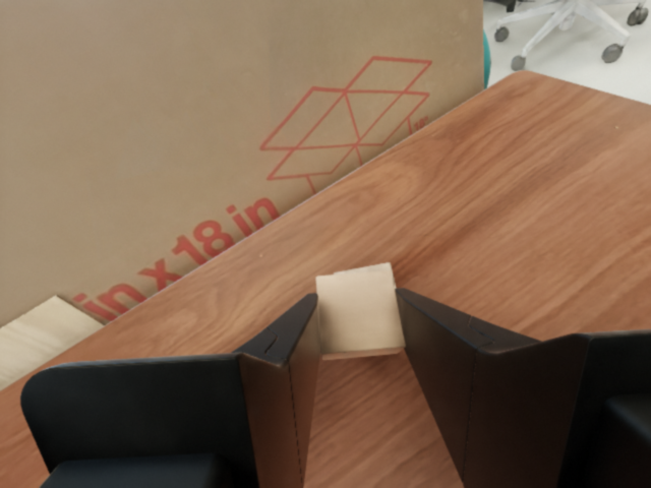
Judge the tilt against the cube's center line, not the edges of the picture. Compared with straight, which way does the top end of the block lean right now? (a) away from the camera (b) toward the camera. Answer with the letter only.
b
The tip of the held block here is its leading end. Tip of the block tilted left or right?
Left
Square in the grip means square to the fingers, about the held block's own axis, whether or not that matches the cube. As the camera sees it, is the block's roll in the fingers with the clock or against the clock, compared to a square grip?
against the clock
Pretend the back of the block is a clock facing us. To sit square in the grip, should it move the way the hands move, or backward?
It should move the way the hands move, 2°.
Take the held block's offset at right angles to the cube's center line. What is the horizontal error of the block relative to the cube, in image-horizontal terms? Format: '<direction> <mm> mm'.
left 8.2 mm
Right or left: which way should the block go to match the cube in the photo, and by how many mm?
Right, 8.2 mm
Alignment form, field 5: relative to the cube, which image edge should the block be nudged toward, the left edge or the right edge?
Right edge
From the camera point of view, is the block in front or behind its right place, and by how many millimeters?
In front, 14.2 mm
